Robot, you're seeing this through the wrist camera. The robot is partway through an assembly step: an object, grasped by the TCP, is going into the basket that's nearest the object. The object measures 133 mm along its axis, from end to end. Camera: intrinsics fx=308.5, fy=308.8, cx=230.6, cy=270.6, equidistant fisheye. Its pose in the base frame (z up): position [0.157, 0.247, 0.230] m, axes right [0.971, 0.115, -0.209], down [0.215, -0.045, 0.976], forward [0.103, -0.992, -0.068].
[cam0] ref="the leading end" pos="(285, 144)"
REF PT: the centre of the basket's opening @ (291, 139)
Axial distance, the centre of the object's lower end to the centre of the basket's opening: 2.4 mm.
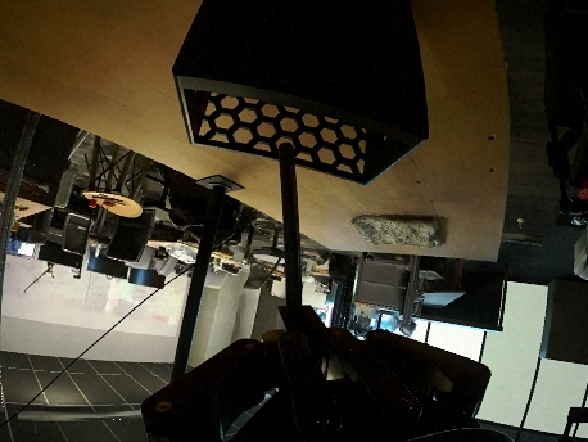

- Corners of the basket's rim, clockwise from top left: (182, 87), (411, 146), (364, 183), (194, 143)
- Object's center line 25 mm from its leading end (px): (288, 183)
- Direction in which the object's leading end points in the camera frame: [-0.03, -1.00, 0.02]
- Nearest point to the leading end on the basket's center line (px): (290, 142)
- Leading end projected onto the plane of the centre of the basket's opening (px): (286, 140)
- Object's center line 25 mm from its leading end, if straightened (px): (278, 181)

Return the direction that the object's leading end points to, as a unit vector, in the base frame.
[-0.24, 0.02, -0.97]

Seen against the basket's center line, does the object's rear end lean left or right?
Right

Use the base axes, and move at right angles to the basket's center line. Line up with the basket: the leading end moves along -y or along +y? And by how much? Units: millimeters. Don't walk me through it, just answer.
4 mm +y

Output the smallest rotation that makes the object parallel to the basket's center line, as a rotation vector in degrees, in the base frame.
[-1, -14, 0]

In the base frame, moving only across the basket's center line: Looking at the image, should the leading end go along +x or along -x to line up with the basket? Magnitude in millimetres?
2 mm +x

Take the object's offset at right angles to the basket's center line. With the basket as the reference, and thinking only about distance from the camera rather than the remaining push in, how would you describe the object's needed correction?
Closer to the camera

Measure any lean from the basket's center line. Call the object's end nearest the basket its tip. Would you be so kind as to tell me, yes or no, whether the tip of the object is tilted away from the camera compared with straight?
No

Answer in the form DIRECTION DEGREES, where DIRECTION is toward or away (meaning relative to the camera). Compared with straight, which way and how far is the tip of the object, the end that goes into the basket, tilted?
toward 4.2

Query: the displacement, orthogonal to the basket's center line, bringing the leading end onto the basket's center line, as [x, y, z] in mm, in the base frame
[2.1, 3.8, 0.0]
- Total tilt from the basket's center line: 14.0 degrees
